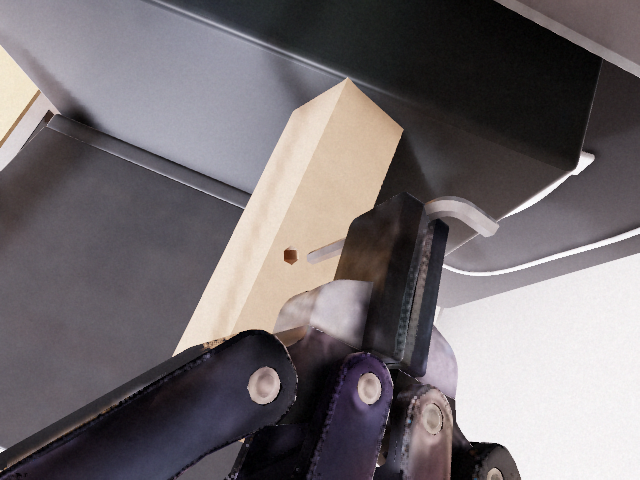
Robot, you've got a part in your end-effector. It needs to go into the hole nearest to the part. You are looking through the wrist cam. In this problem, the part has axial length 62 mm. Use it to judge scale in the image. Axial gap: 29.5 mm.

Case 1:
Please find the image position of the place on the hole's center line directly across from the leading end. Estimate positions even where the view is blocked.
[333, 254]
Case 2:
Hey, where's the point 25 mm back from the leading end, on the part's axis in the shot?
[356, 240]
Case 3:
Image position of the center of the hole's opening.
[291, 255]
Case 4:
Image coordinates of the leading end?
[311, 258]
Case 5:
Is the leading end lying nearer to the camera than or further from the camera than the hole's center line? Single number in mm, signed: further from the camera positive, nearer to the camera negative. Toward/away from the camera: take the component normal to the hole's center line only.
-9
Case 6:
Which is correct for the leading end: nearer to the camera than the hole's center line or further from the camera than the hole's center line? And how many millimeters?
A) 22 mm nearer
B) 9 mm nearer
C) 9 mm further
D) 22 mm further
B
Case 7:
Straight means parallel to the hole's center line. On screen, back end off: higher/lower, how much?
Higher, 11°
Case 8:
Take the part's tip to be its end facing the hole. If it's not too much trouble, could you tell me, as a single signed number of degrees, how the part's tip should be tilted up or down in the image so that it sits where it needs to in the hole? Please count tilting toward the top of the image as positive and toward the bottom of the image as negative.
+11°
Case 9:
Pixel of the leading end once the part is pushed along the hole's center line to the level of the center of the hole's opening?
[271, 258]
